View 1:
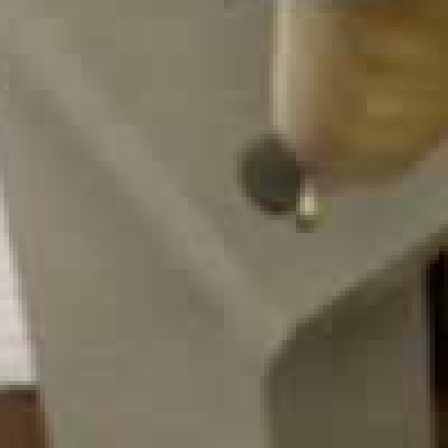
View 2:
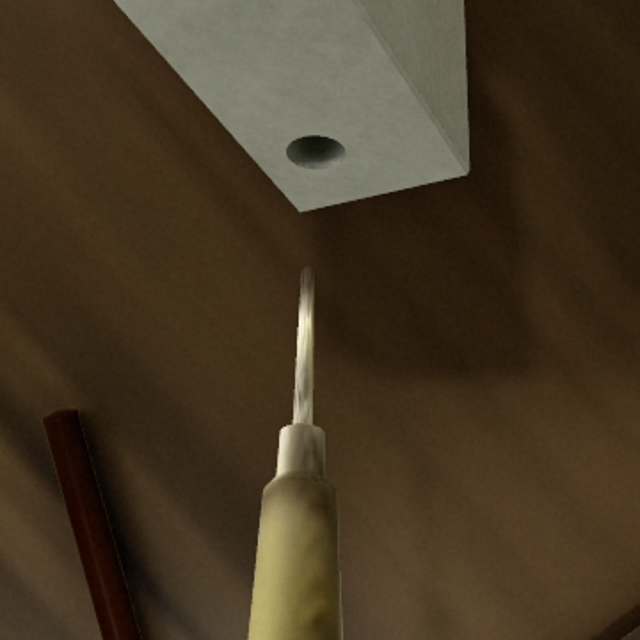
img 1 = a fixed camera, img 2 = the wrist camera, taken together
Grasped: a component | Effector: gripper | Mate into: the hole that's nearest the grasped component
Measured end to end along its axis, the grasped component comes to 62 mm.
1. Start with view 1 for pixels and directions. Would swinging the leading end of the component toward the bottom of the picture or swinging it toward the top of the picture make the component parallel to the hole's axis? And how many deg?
Down, 1°

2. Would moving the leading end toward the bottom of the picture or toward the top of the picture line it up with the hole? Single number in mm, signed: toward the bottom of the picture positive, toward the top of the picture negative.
-5.5

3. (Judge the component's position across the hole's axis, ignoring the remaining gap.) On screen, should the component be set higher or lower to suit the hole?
higher

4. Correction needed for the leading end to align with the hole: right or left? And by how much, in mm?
Left, 1.0 mm

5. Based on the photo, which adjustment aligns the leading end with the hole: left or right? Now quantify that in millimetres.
Left, 1.0 mm
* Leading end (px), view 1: (304, 224)
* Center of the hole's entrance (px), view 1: (282, 174)
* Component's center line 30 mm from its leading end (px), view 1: (383, 58)
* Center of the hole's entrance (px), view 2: (316, 152)
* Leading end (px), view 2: (308, 265)
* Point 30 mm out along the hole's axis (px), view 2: (309, 456)
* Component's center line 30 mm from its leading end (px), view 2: (298, 580)
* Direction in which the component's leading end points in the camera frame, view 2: [0.04, -0.90, 0.43]
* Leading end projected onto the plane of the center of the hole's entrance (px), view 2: (310, 185)
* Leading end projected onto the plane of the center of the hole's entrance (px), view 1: (291, 253)
